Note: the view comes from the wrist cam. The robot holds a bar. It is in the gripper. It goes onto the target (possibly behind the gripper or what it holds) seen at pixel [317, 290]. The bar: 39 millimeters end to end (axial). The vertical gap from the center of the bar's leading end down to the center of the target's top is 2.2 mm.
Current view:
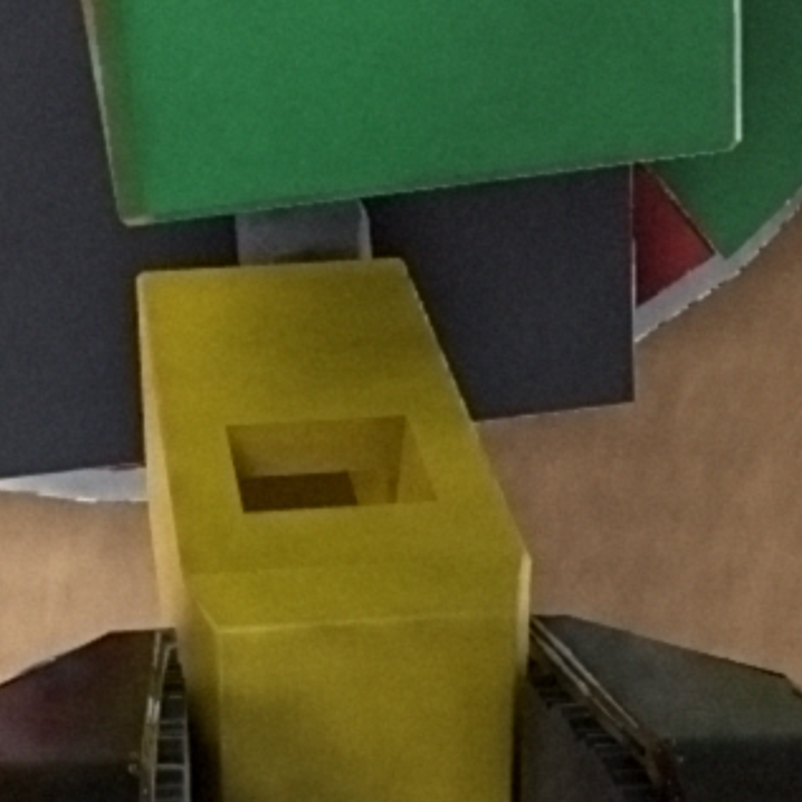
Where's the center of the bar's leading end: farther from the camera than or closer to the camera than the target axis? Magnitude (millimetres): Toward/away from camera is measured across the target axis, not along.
3.6 mm farther
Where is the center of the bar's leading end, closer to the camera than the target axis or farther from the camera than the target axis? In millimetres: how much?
3.6 mm farther
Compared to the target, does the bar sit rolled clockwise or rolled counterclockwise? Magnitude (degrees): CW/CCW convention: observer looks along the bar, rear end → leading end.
3.5° clockwise
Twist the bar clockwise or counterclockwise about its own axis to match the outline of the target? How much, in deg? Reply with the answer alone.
3.5° counterclockwise
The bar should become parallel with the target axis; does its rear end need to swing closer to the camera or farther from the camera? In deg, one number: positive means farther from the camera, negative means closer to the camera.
-0.6
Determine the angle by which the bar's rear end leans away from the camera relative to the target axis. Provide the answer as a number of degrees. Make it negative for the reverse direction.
0.6
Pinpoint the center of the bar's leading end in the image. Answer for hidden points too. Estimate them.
(273, 388)
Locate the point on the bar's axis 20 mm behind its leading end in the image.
(315, 550)
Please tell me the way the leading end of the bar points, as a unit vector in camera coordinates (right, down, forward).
[-0.08, -0.48, 0.87]
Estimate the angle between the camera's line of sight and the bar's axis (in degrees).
22.9
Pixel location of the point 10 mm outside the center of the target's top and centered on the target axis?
(341, 356)
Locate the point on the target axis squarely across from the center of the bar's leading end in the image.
(322, 304)
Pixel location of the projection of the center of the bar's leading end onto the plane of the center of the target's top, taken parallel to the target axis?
(268, 373)
